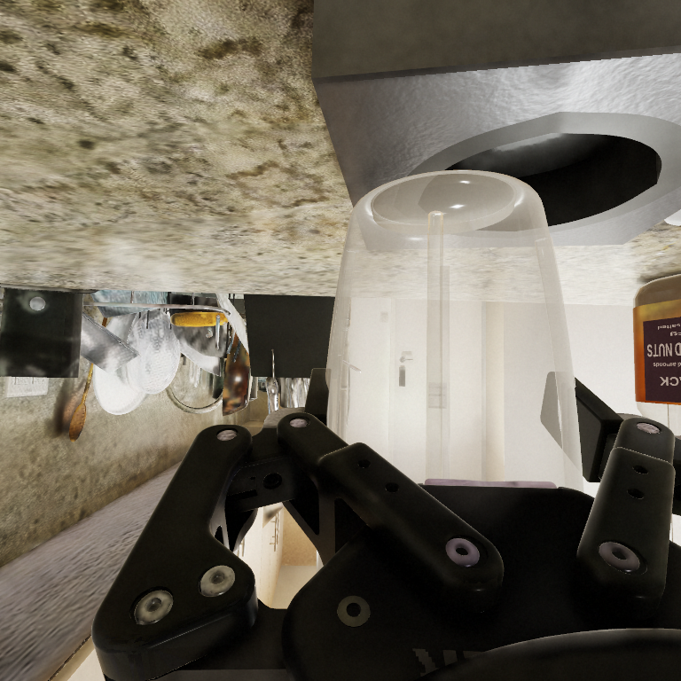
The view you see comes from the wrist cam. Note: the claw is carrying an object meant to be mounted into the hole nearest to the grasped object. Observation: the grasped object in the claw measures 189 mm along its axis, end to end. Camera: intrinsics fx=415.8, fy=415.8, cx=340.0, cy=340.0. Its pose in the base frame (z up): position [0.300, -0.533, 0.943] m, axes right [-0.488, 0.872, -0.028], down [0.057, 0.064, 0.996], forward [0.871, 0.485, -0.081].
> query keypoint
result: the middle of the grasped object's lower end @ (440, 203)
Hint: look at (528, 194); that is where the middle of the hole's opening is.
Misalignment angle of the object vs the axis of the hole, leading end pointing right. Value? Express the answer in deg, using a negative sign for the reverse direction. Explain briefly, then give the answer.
Leading end at (440, 203)
50 mm back along its center line: (441, 337)
If it were straight, that would be at (439, 337)
The difference has a component of 0.8 px right
At about 2.81 px/mm, that's 0.8 / 2.81 = 0.3 mm
Its tail end leans asin(0.3 / 50) = 0° that way
Final answer: 0
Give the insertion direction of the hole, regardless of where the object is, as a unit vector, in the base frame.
[0.00, 0.00, -1.00]
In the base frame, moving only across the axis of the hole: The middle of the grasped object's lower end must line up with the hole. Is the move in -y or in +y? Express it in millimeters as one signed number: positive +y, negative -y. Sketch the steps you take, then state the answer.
Move right ≈ 30.2 mm, along [-0.75, 0.67, 0.00]
Move away from the camera ≈ 4.6 mm, along [0.67, 0.75, 0.00]
y: 30.2 × 0.67 + 4.6 × 0.75 = 23.7 mm
Final answer: 23.7
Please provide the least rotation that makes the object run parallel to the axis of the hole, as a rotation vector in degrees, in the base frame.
[2, -1, 0]
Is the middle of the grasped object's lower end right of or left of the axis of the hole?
left
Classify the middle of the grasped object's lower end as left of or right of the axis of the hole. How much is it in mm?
left, 30.2 mm
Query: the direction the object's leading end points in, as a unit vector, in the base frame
[-0.03, -0.04, -1.00]
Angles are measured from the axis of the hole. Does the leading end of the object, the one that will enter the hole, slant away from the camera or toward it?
toward
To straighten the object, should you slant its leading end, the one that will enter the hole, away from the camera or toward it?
away
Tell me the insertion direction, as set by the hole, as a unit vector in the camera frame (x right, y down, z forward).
[0.03, -1.00, 0.08]
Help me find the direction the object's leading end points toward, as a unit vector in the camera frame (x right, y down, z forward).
[0.01, -1.00, 0.04]
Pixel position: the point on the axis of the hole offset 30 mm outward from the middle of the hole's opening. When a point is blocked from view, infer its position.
(529, 277)
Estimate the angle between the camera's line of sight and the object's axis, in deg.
70°
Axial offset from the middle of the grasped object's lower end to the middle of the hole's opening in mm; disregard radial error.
1.7 mm
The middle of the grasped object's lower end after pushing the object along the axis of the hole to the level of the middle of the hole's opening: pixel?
(441, 198)
